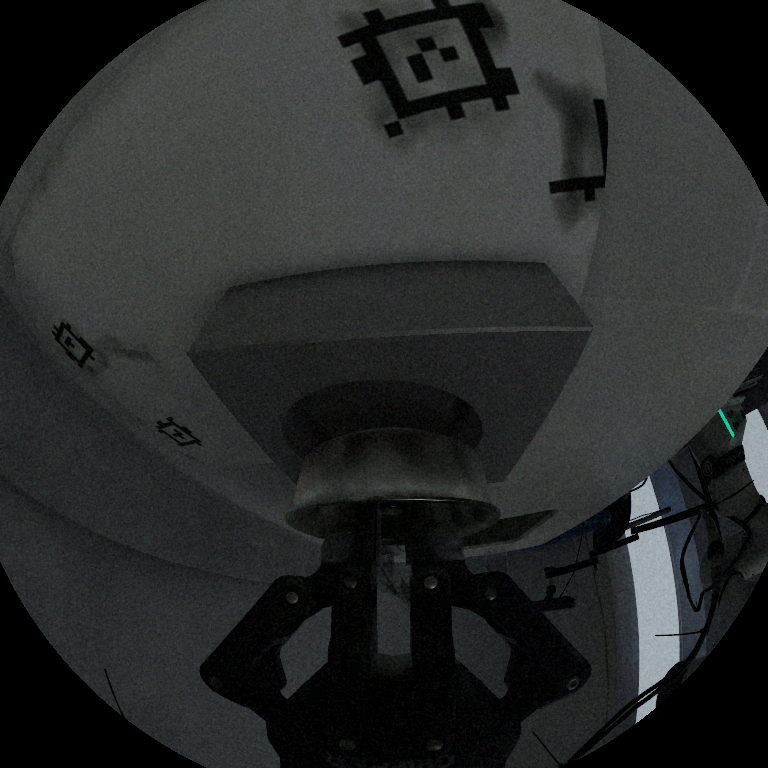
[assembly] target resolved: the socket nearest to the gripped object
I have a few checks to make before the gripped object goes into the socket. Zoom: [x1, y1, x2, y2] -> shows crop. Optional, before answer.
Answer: [200, 250, 580, 630]
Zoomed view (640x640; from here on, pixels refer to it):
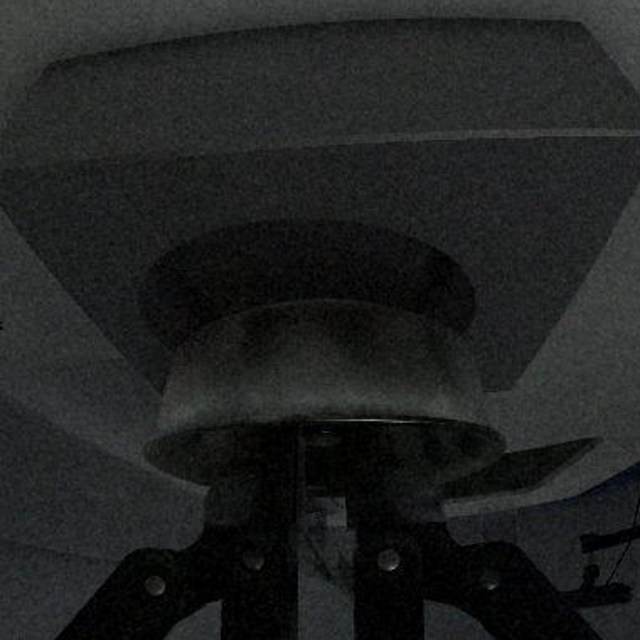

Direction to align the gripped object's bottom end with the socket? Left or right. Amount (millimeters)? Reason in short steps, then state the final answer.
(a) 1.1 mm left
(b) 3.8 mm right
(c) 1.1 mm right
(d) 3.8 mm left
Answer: Leading end at (322, 352), socket at (306, 327)
Gap along the axis ≈ 0.4 mm
Pushed straight in, it lands at (322, 351)
Its miss has a component of 16.1 px right
Scale that way ≈ 4.26 px/mm
Offset = 16.1 / 4.26 = 3.8 mm
Final answer: d

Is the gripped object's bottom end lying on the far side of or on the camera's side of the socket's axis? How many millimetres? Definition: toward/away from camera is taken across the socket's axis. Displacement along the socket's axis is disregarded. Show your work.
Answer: Leading end at (322, 352), socket at (306, 327)
Gap along the axis ≈ 0.4 mm
Pushed straight in, it lands at (322, 351)
Its miss has a component of 23.4 px away from the camera
Scale that way ≈ 1.87 px/mm
Offset = 23.4 / 1.87 = 12.5 mm
Final answer: 12.5 mm to the far side

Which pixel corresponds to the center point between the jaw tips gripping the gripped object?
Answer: (320, 369)

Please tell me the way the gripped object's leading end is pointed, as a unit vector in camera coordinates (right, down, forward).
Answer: [0.00, -0.76, 0.65]

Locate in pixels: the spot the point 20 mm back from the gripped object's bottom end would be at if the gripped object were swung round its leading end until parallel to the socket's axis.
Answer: (323, 430)
